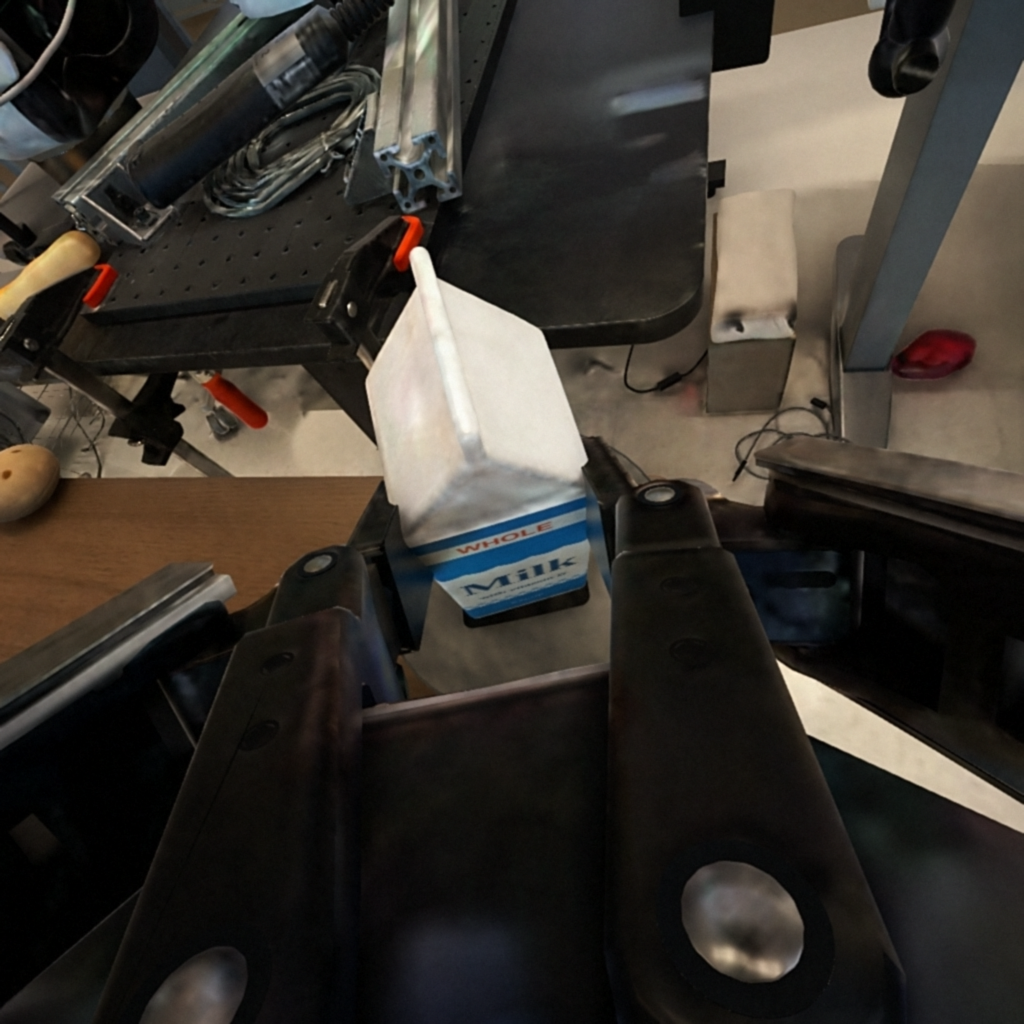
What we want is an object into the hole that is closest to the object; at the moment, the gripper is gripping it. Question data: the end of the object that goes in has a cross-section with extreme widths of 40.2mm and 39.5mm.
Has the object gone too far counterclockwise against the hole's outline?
Yes
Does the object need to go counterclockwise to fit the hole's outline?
No
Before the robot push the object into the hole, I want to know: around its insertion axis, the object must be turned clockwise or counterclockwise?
Clockwise
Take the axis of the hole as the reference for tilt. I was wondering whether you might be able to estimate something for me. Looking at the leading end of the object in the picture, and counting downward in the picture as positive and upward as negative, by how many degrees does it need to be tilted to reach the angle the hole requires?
+6°
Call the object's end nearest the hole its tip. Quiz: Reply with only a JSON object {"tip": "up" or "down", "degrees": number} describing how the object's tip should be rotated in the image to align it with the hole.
{"tip": "down", "degrees": 6}
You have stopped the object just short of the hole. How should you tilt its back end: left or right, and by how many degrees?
Left, 10°
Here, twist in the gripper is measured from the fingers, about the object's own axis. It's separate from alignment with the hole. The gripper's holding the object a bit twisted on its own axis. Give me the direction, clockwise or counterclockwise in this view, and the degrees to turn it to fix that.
Clockwise, 5°
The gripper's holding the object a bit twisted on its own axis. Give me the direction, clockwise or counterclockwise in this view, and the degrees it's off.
Counterclockwise, 5°
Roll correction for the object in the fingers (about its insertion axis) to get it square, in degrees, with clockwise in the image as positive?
5°
